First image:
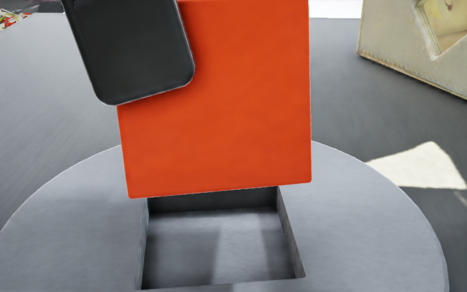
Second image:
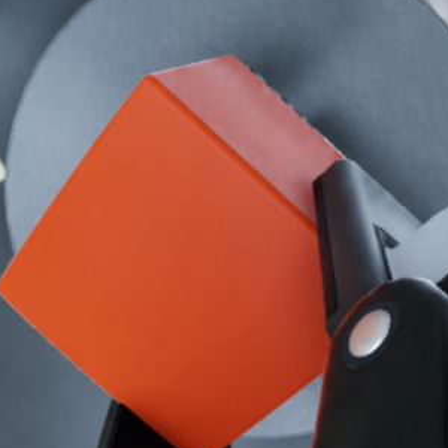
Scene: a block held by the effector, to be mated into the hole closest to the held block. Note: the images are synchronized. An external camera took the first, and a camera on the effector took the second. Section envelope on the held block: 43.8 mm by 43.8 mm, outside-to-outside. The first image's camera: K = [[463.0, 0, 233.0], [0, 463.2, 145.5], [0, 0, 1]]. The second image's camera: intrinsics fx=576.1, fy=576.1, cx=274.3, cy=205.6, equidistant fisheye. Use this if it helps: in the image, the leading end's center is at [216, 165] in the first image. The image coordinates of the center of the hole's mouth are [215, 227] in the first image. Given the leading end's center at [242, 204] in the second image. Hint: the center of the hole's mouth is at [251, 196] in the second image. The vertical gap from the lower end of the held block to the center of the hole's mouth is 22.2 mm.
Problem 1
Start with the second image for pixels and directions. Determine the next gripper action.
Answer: Swing the block's back end 9.2 deg right and 12.1 deg up in the image, pivoting on its leading end. Shift the block 0.7 mm right. Then guide it straight in.
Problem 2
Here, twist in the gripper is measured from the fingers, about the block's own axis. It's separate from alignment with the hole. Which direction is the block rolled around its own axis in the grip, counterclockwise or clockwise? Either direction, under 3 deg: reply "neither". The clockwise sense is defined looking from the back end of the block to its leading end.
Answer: neither
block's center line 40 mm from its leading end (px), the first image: [205, 17]
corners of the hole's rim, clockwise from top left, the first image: [145, 188], [277, 181], [306, 277], [132, 290]
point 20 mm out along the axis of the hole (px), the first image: [214, 172]
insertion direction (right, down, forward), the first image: [0.01, 0.87, 0.50]
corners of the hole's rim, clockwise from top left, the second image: [248, 64], [382, 194], [254, 324], [122, 199]
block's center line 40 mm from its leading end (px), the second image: [180, 290]
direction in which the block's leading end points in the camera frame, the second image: [0.17, -0.31, 0.94]
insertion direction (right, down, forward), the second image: [0.01, -0.10, 0.99]
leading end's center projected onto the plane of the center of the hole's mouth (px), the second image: [248, 195]
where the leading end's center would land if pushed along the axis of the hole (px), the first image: [218, 226]
